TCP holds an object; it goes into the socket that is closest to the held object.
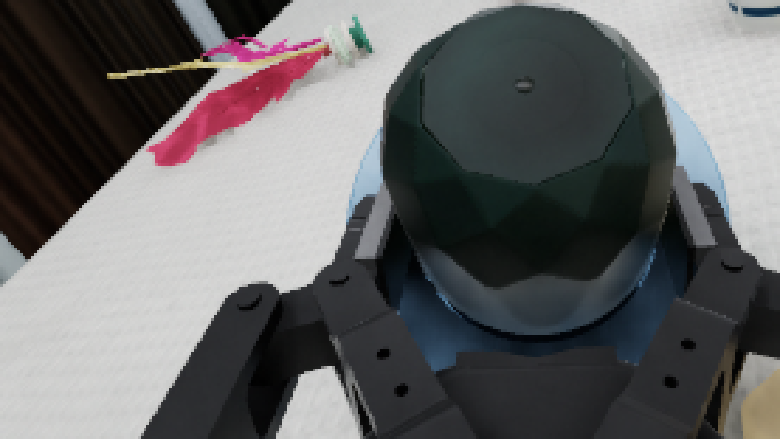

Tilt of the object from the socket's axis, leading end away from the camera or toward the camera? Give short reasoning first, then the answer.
If it were straight, the object would be seen about 16° from end-on
It's seen about 22° from end-on
Its rear end leans 22 - 16 = 6° away from the camera, so its leading end points toward the camera
Final answer: Toward
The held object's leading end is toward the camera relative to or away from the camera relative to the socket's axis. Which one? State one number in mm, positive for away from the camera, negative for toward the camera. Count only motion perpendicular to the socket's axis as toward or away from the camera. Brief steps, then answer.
Leading end at [534, 202], socket at [535, 208]
Gap along the axis ≈ 3.8 mm
Pushed straight in, it lands at [535, 205]
Its miss has a component of 2.7 px away from the camera
Scale that way ≈ 3.17 px/mm
Offset = 2.7 / 3.17 = 0.9 mm
Final answer: 0.9
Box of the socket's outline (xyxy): [413, 97, 659, 342]
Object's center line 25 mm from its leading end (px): [531, 167]
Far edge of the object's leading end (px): [521, 97]
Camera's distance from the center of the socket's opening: 19.3 cm
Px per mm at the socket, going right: 3.2
